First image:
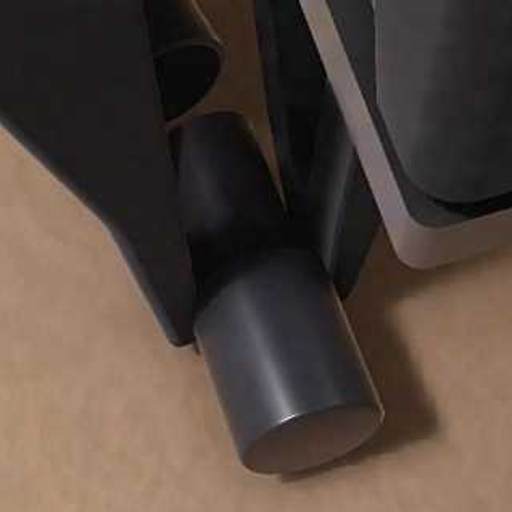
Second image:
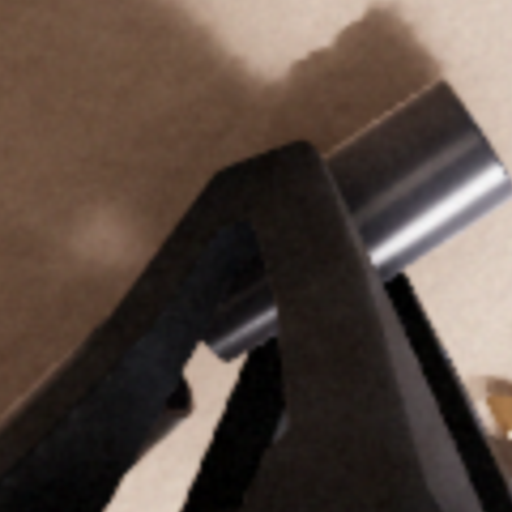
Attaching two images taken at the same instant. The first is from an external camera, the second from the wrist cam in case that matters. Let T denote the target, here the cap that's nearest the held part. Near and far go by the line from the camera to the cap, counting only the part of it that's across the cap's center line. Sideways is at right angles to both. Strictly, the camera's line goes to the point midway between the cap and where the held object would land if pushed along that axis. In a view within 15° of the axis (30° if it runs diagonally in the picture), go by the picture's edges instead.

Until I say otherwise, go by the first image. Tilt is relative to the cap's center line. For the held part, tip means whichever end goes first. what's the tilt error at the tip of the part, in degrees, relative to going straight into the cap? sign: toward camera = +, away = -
-5°

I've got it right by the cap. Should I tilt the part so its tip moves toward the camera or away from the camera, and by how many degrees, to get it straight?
Tip toward the camera, 5°

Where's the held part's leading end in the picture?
(202, 146)

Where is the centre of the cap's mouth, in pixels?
(167, 88)

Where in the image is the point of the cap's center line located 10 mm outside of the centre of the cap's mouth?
(202, 145)

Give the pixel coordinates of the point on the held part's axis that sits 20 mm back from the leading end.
(250, 274)

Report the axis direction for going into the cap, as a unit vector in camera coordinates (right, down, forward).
[-0.40, -0.84, 0.36]

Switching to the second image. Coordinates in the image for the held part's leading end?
(203, 318)

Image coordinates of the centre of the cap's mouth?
(148, 365)

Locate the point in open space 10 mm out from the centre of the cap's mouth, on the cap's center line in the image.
(200, 318)

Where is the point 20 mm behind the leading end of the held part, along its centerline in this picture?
(329, 235)

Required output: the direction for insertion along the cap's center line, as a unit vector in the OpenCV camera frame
[-0.68, 0.63, 0.36]

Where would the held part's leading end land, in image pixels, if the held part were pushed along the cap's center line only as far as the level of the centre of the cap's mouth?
(149, 368)

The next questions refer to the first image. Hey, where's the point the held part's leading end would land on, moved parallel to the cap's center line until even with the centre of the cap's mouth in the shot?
(166, 87)
